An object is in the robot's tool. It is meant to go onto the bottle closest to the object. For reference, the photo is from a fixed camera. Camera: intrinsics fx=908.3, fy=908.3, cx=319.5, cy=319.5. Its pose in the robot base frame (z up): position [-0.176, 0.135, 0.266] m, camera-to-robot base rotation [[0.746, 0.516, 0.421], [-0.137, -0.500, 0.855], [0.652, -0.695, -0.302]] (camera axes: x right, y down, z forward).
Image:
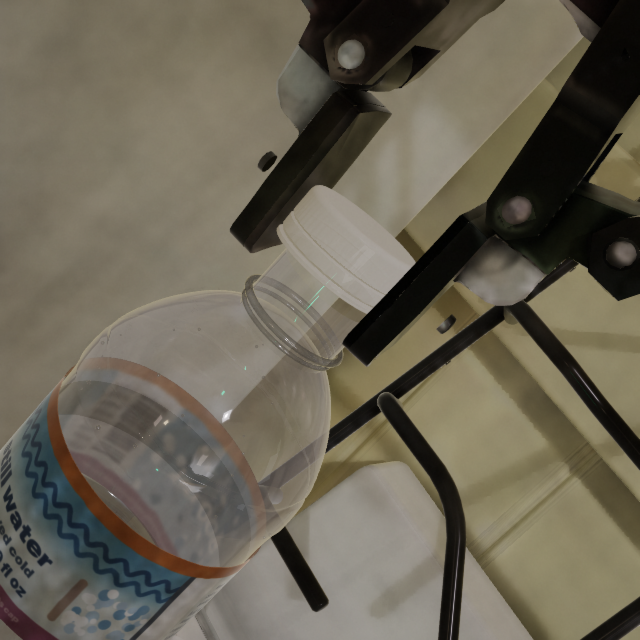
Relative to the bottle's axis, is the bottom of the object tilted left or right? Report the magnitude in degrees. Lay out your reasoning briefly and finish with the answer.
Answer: Bottom at [330, 271]
10 mm back along its center line: [361, 235]
If it were straight, that would be at [362, 236]
The difference has a component of 2.3 px left
At about 4.89 px/mm, that's 2.3 / 4.89 = 0.5 mm
Its upper end leans asin(0.5 / 10) = 3° that way, so its bottom points right
Final answer: 3° right

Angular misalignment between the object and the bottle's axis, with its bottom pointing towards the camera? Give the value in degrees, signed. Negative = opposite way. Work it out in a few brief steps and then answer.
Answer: Bottom at [330, 271]
10 mm back along its center line: [361, 235]
If it were straight, that would be at [362, 236]
The difference has a component of 0.5 px away from the camera
At about 1.02 px/mm, that's 0.5 / 1.02 = 0.5 mm
Its upper end leans asin(0.5 / 10) = 3° that way, so its bottom points towards the camera
Final answer: 3

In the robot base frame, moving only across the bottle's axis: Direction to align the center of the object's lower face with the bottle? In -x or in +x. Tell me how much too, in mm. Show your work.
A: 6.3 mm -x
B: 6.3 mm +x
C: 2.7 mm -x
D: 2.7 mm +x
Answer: Move right ≈ 1.3 mm, along [0.91, -0.42, 0.00]
Move away from the camera ≈ 12.1 mm, along [0.42, 0.91, 0.00]
x: 1.3 × 0.91 + 12.1 × 0.42 = 6.3 mm
Final answer: B

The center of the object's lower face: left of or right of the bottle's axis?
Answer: left

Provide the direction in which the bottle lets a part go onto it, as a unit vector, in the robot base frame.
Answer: [0.00, 0.00, -1.00]

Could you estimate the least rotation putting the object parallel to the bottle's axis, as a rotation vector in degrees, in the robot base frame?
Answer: [4, 1, 0]

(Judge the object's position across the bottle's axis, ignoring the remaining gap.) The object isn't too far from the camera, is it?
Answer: No, it isn't.

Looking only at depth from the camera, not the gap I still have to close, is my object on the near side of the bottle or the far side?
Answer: It's on the near side.
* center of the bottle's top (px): [297, 316]

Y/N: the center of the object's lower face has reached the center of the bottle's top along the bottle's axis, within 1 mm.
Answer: no
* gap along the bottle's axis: 16.3 mm
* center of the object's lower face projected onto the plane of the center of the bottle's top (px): [280, 326]
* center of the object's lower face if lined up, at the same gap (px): [344, 265]
